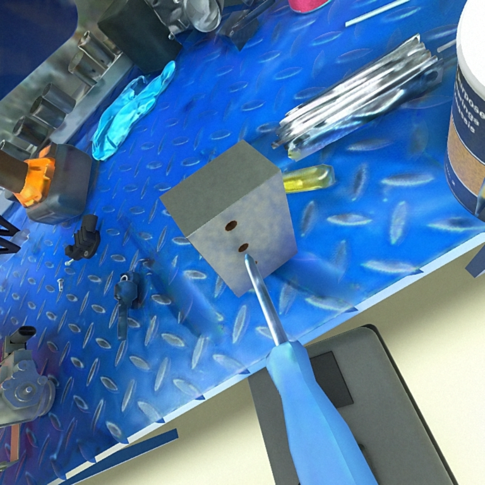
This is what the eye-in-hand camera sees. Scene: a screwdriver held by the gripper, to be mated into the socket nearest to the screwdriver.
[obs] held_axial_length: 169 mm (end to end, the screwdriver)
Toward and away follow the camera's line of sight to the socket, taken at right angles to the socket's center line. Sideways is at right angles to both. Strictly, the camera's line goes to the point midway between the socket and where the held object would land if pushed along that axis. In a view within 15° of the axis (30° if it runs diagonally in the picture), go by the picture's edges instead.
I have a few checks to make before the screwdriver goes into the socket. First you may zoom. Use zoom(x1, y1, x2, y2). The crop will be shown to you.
zoom(200, 200, 300, 300)
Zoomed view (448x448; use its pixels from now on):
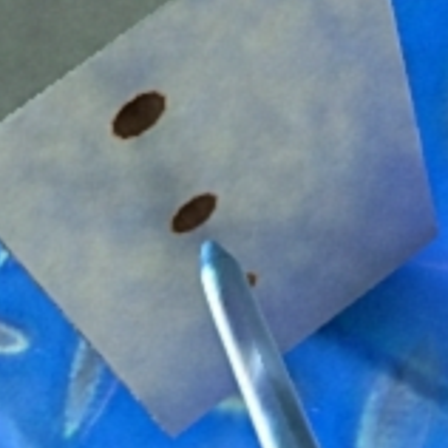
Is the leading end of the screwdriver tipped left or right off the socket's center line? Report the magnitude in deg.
right, 10°
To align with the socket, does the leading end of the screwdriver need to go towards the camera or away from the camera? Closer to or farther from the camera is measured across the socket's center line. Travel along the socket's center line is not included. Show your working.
Leading end at (209, 246), socket at (193, 213)
Gap along the axis ≈ 1.2 mm
Pushed straight in, it lands at (204, 240)
Its miss has a component of 27.5 px away from the camera
Scale that way ≈ 3.86 px/mm
Offset = 27.5 / 3.86 = 7.1 mm
Answer: towards
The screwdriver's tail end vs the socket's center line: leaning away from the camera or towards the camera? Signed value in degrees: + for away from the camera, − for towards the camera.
-23
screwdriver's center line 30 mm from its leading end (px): (268, 388)
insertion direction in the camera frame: [-0.53, -0.64, 0.55]
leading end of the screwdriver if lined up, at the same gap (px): (198, 219)
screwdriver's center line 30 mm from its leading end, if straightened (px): (339, 405)
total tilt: 25°
